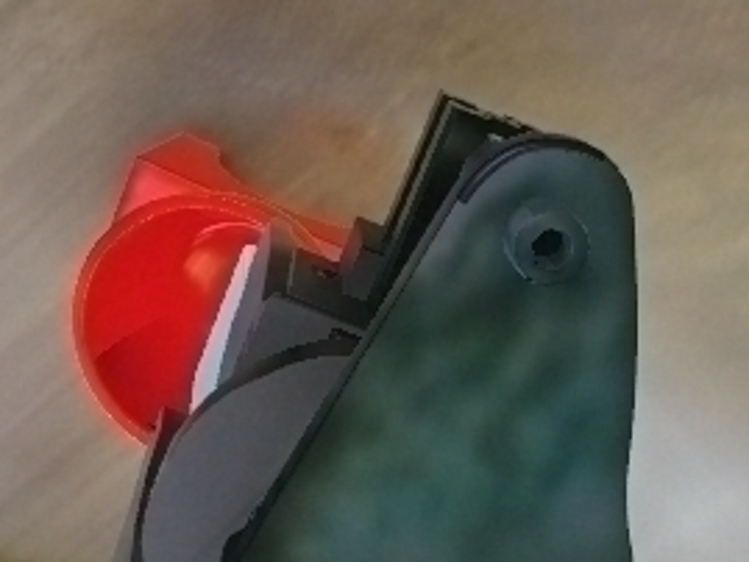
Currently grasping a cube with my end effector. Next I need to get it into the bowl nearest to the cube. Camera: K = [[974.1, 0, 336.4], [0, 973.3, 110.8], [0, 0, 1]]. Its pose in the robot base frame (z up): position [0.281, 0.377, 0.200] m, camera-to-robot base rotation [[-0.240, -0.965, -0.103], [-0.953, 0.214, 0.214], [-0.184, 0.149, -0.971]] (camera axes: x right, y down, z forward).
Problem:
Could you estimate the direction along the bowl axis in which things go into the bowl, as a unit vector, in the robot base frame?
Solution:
[0.00, 0.00, -1.00]
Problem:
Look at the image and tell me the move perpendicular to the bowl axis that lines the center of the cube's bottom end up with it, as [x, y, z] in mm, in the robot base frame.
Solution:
[-0.3, 17.5, 0.0]
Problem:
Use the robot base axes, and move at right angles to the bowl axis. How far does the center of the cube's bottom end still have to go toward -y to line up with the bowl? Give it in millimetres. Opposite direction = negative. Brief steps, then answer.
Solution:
Move to the right ≈ -16.9 mm, along [-0.24, -0.97, 0.00]
Move toward the bottom of the picture ≈ 4.6 mm, along [-0.97, 0.24, 0.00]
y: -16.9 × -0.97 + 4.6 × 0.24 = 17.5 mm
So: -17.5
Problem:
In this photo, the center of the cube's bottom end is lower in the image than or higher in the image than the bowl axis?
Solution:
higher
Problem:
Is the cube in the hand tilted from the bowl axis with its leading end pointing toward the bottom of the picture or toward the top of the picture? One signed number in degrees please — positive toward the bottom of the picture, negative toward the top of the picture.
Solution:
-2
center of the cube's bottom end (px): (293, 333)
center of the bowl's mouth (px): (204, 334)
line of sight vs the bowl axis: 28°
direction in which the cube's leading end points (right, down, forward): [-0.09, -0.19, 0.98]
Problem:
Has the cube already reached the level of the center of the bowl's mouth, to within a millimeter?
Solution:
no
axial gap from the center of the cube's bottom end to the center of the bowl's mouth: 8.3 mm
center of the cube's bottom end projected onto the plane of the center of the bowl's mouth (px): (305, 314)
